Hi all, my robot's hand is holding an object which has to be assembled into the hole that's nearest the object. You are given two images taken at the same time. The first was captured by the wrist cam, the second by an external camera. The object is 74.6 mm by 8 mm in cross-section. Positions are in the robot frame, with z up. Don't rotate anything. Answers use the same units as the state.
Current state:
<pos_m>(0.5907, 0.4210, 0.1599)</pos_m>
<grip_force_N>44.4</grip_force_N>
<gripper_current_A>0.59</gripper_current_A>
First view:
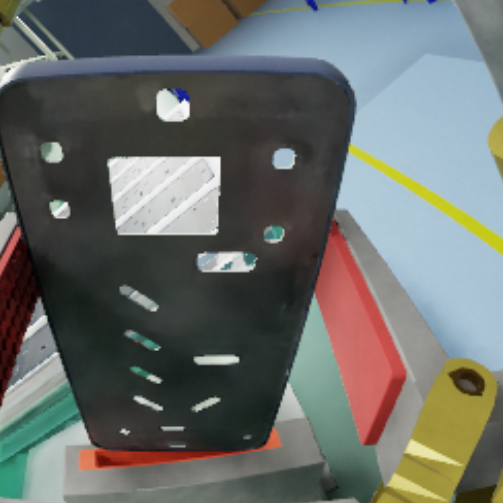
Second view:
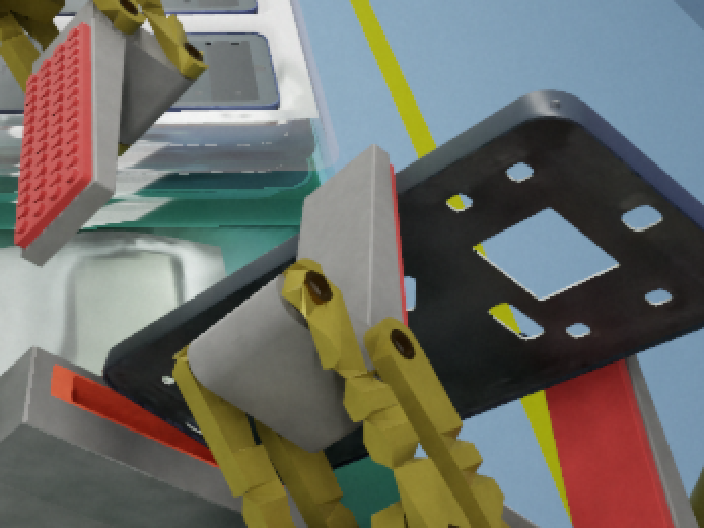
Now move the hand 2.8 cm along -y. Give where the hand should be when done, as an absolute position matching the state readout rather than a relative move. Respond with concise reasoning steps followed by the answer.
Now at (0.5907, 0.4210, 0.1599)
Move by (0.0000, -0.0280, 0.0000)
x: 0.5907 + 0.0000 = 0.5907
y: 0.4210 - 0.0280 = 0.3930
z: 0.1599 + 0.0000 = 0.1599
Final answer: (0.5907, 0.3930, 0.1599)
